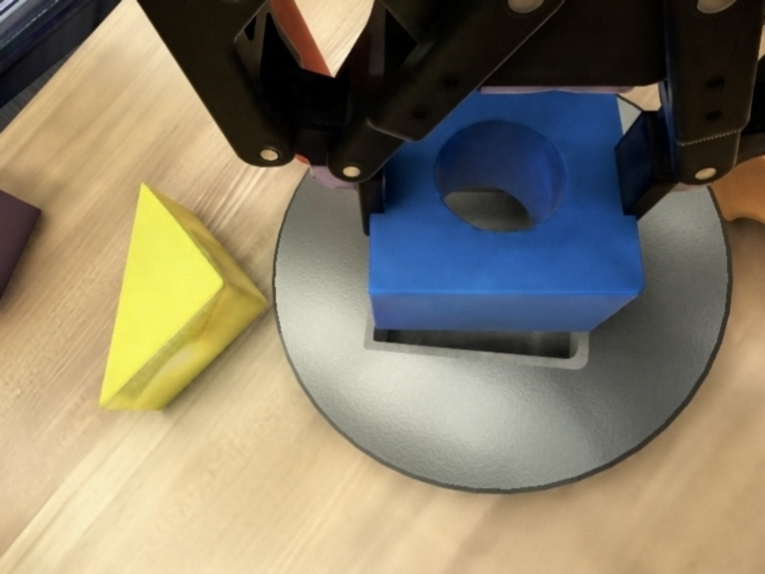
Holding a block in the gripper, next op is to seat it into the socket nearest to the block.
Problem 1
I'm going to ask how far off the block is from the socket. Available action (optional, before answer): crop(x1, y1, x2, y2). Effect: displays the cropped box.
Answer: crop(305, 10, 765, 470)
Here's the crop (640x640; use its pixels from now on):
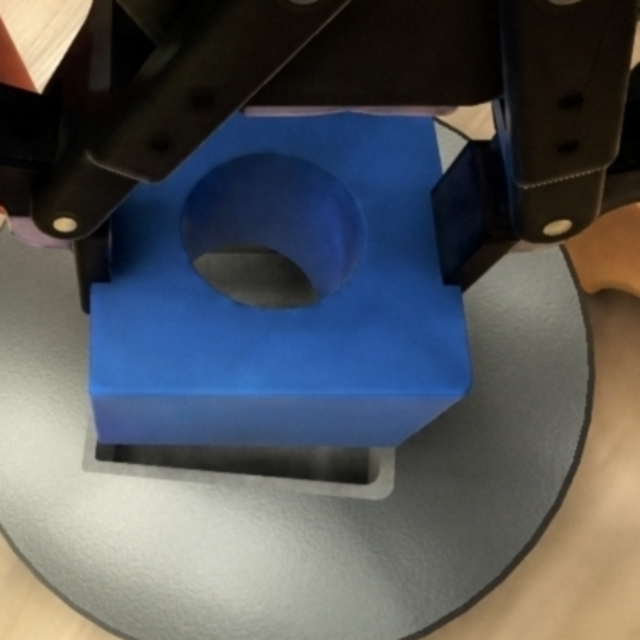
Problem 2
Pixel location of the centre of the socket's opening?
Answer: (240, 339)
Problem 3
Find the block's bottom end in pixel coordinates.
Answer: (244, 306)
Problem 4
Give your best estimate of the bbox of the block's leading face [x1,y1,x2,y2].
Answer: [97, 184, 408, 448]
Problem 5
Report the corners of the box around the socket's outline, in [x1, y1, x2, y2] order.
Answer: [93, 217, 387, 486]
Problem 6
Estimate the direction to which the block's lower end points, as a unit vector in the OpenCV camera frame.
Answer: [0.04, 0.33, 0.94]
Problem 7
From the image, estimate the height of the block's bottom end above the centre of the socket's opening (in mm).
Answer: 15.3 mm
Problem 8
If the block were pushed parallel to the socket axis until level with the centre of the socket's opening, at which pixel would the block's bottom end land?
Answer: (246, 327)
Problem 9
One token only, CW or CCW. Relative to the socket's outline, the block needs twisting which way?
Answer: CW
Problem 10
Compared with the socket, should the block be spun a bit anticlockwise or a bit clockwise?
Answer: clockwise
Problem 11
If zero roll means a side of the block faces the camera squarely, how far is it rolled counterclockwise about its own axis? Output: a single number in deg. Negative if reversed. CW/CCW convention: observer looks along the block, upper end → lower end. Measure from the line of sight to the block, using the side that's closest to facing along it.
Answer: 20
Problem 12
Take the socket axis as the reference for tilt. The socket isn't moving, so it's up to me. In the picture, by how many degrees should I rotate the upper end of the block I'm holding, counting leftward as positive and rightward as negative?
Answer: 11°
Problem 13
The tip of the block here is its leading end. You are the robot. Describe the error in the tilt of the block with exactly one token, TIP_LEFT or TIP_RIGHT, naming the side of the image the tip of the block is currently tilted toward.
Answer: TIP_LEFT
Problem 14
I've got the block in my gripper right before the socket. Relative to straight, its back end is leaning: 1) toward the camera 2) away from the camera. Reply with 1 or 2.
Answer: 2
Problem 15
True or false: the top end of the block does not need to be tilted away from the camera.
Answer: True
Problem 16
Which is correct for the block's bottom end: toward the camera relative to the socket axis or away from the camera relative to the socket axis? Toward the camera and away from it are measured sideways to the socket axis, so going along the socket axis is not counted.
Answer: Away
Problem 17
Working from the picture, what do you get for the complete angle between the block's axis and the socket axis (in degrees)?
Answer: 11°
